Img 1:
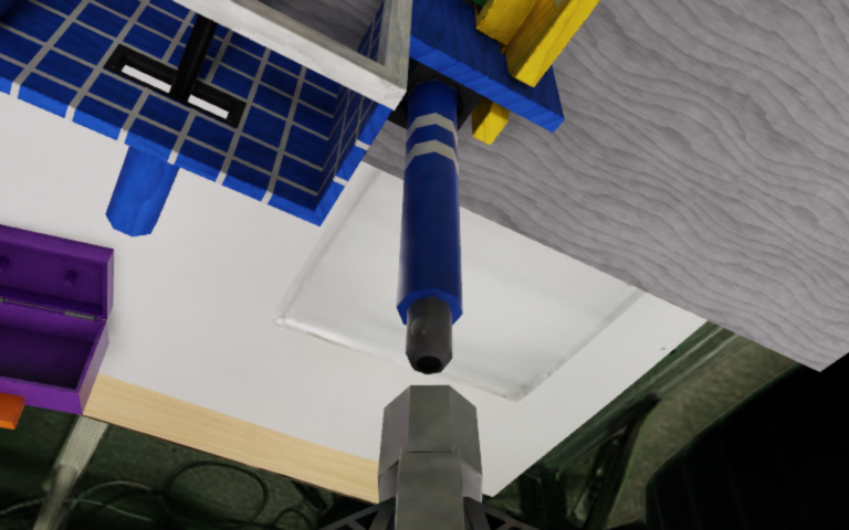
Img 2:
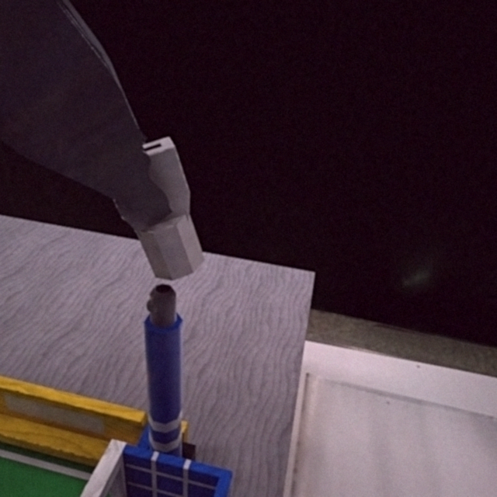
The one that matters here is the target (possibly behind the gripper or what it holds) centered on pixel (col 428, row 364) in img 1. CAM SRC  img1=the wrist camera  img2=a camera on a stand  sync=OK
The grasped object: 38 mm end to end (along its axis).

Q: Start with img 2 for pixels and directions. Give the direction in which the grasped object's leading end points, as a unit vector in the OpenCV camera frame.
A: [0.21, 0.80, 0.57]
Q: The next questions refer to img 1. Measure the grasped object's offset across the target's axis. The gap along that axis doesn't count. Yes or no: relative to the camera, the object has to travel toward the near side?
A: Yes
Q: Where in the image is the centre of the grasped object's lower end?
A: (430, 421)
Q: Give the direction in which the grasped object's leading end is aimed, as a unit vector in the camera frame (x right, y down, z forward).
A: [0.01, -0.43, 0.90]
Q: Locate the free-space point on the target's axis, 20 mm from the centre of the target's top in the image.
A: (427, 461)
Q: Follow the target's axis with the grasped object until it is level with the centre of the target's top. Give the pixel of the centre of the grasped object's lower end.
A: (430, 382)
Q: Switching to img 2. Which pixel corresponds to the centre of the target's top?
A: (162, 288)
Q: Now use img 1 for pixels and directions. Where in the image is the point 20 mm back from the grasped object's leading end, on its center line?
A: (430, 503)
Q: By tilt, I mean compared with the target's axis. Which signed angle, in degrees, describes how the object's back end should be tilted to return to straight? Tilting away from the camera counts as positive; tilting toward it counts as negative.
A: +17°
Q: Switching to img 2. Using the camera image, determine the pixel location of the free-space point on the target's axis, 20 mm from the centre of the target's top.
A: (161, 234)
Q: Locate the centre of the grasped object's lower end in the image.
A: (178, 263)
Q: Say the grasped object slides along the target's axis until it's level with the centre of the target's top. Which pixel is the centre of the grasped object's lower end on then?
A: (178, 286)
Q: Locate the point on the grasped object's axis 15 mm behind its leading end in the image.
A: (163, 224)
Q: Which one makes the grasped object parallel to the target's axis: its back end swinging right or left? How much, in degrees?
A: right, 17 degrees
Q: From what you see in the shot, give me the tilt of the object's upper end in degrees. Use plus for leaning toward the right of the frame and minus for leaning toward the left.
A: -17°
